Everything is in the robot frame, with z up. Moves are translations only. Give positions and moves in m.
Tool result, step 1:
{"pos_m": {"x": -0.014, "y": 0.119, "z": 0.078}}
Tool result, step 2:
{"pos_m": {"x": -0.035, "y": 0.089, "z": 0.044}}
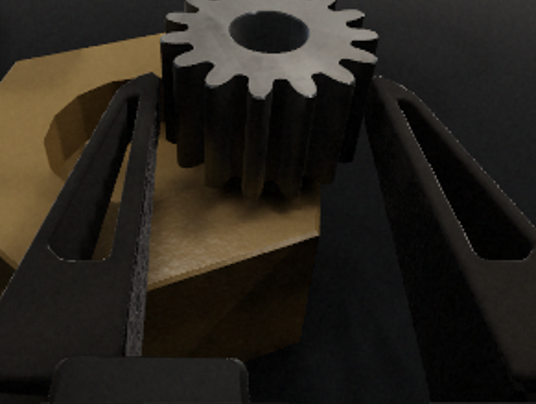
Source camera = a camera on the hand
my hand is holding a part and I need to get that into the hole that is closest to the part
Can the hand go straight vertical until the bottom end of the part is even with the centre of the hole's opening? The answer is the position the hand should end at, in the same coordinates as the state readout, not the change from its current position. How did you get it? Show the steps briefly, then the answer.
Now at {"x": -0.035, "y": 0.089, "z": 0.044}
Move by {"x": 0.000, "y": 0.000, "z": -0.005}
x: -0.035 + 0.000 = -0.035
y: 0.089 + 0.000 = 0.089
z: 0.044 - 0.005 = 0.039
=> {"x": -0.035, "y": 0.089, "z": 0.039}
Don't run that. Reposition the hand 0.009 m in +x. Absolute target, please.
{"x": -0.026, "y": 0.089, "z": 0.044}
